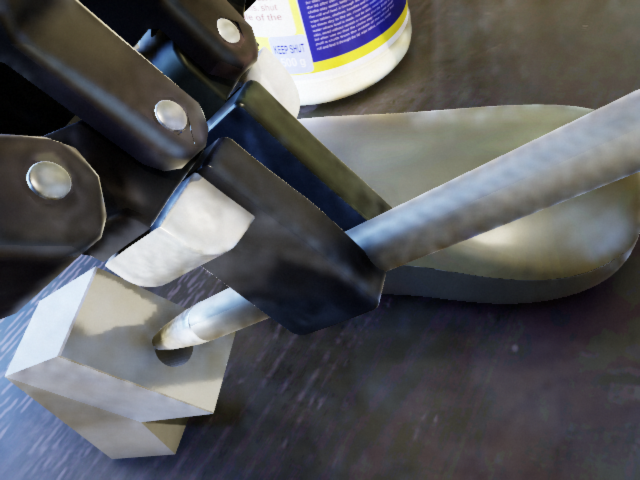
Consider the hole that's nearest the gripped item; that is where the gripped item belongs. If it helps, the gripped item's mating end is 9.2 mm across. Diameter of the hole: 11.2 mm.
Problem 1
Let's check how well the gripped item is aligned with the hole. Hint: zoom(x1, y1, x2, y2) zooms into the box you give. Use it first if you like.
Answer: zoom(70, 300, 220, 450)
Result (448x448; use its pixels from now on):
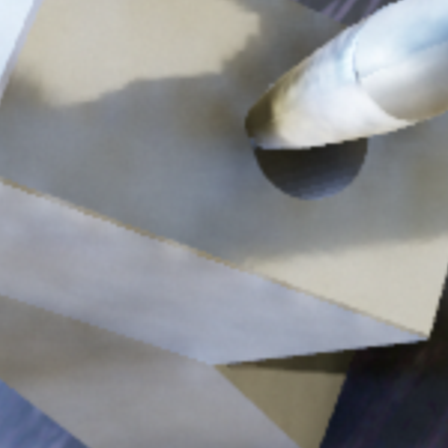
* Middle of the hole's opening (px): x=311, y=134
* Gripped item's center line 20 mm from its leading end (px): x=394, y=68
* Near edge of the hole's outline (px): x=253, y=153
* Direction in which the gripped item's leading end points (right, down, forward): [-0.68, 0.33, 0.66]
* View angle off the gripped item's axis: 31°
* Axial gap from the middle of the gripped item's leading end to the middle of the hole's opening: 1 mm
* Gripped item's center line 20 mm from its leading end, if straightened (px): x=386, y=86
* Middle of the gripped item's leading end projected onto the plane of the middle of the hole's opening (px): x=263, y=125

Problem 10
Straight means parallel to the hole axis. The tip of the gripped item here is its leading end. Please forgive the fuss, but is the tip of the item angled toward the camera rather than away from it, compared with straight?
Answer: Yes

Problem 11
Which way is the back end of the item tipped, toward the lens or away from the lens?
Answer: Away from the lens

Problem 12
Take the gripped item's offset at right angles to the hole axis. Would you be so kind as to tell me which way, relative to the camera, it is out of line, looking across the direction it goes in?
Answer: Toward the camera

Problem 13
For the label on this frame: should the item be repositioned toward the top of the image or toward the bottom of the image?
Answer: Bottom

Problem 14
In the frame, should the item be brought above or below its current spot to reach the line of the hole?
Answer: Below

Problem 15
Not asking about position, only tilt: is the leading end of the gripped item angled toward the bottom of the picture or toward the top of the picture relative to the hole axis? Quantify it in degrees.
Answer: Down, 3°

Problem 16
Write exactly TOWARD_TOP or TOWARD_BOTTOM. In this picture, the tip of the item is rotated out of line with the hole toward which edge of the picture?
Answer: TOWARD_BOTTOM
